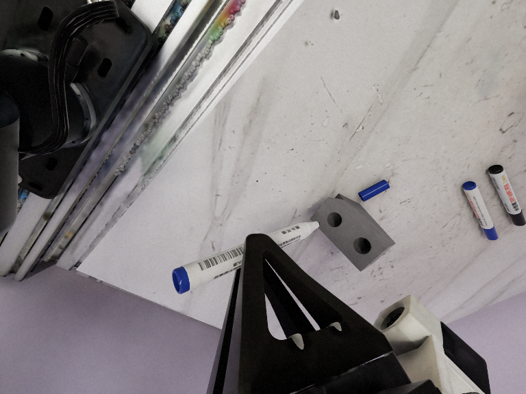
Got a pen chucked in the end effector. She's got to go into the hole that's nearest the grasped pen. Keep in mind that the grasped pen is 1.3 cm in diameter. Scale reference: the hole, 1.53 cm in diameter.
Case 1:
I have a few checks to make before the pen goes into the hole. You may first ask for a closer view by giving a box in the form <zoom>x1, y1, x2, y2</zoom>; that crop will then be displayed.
<zoom>270, 180, 370, 280</zoom>
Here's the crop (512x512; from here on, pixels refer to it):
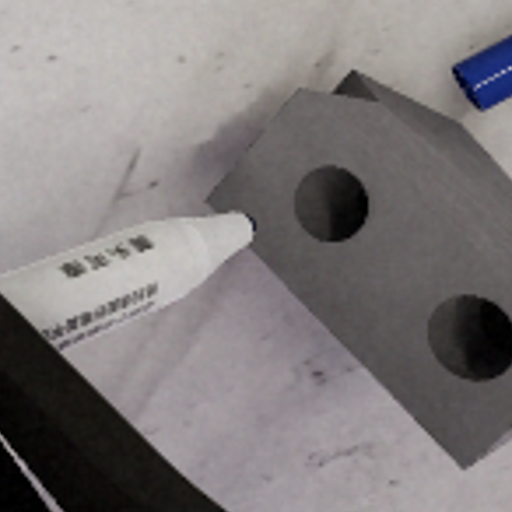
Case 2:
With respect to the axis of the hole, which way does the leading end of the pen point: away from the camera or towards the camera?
towards
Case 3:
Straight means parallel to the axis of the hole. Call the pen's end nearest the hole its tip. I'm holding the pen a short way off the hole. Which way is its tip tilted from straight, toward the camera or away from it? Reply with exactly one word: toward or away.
toward
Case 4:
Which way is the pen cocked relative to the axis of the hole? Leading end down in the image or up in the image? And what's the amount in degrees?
up, 11.6 deg
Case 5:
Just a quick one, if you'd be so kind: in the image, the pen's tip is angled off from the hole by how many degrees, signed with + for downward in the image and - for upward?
-11.6°
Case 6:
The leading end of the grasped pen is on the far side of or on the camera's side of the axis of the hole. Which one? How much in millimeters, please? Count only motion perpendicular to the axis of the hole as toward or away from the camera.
far side, 1.3 mm
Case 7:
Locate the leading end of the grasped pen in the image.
[254, 222]
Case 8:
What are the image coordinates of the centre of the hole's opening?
[330, 203]
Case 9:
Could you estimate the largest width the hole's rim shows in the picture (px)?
78 px
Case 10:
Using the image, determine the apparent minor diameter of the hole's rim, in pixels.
73 px
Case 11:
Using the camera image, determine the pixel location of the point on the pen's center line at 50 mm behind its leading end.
[67, 299]
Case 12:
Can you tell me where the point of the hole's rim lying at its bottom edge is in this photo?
[333, 242]
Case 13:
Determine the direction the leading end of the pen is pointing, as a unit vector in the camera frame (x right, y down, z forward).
[0.74, -0.14, 0.66]
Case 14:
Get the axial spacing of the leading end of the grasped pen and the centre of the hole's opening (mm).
31.3 mm
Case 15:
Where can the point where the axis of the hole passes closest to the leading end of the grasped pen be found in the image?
[260, 205]
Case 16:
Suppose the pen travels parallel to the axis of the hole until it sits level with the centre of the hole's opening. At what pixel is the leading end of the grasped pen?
[324, 219]
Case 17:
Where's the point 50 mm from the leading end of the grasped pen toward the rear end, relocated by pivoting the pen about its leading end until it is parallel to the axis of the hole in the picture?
[94, 229]
